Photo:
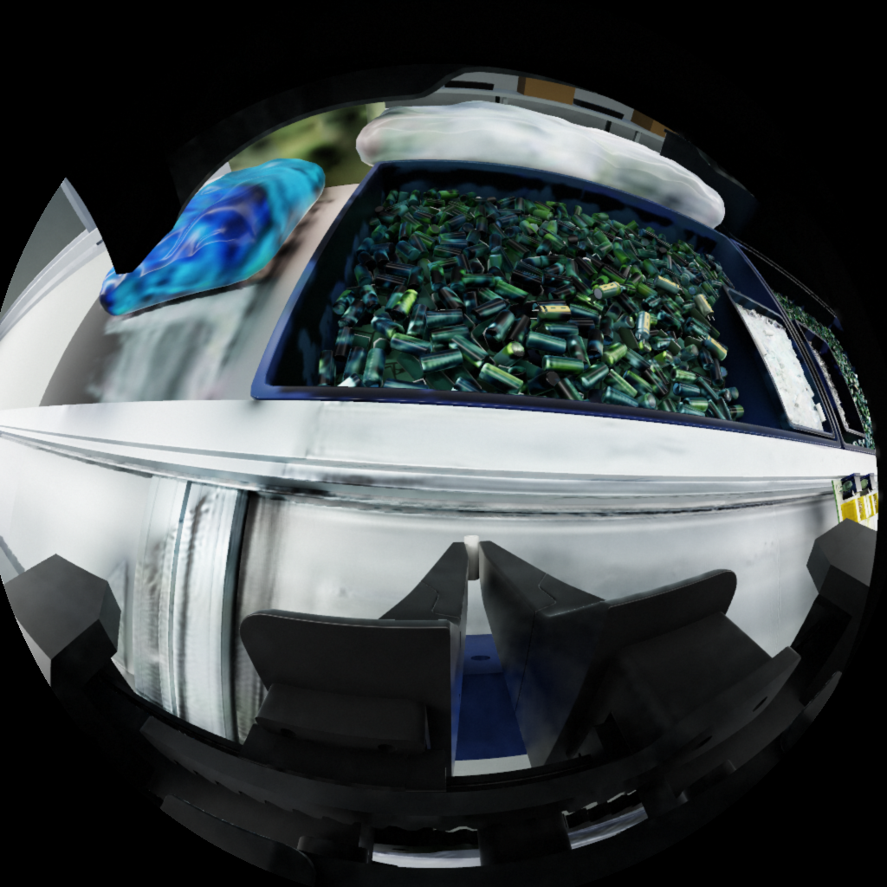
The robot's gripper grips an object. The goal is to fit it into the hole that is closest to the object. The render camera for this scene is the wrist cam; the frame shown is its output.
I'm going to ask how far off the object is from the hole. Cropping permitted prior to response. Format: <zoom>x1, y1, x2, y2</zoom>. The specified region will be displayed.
<zoom>340, 460, 550, 670</zoom>
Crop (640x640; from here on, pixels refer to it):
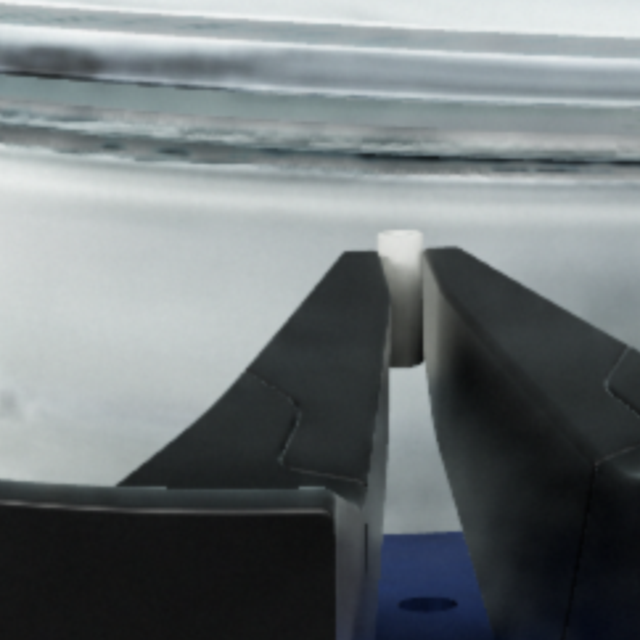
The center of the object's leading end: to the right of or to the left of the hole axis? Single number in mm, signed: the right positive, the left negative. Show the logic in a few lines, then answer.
Leading end at (402, 362), hole at (427, 604)
Gap along the axis ≈ 28.8 mm
Pushed straight in, it lands at (402, 605)
Its miss has a component of 24.6 px to the left
Scale that way ≈ 9.01 px/mm
Offset = 24.6 / 9.01 = 2.7 mm
Final answer: -2.7
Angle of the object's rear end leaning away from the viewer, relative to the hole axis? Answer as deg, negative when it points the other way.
-16
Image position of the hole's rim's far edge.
(426, 596)
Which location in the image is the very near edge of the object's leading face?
(401, 369)
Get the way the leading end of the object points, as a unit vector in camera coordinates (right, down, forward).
[0.03, 0.99, -0.13]
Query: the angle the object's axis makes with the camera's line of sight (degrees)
73 degrees
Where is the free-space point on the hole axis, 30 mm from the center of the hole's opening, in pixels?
(426, 351)
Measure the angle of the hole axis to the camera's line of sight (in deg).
74 degrees
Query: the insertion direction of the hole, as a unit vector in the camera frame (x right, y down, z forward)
[0.00, 0.92, -0.39]
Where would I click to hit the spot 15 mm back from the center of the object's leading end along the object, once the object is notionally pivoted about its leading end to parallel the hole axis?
(400, 232)
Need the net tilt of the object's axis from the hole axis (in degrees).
16 degrees
